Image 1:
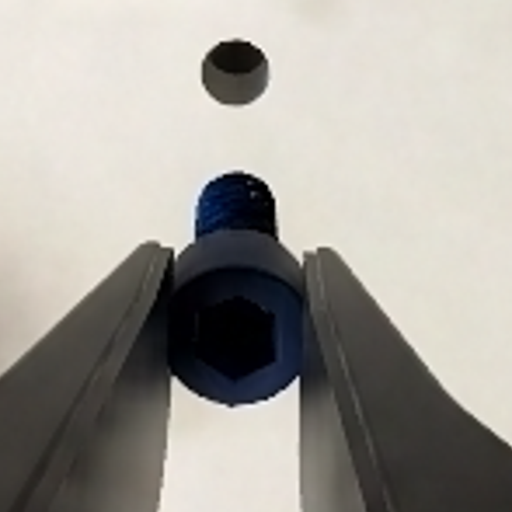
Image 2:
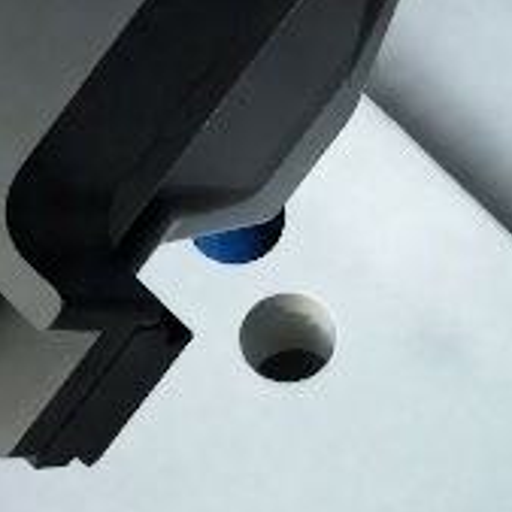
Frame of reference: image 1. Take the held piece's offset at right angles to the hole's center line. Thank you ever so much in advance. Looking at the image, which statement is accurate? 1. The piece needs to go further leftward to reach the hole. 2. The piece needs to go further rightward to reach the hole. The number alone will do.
1
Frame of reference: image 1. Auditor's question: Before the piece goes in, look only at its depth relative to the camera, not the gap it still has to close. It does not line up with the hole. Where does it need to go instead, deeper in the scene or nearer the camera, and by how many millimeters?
Nearer the camera, 4.4 mm
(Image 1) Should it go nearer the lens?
Yes
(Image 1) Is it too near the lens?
No
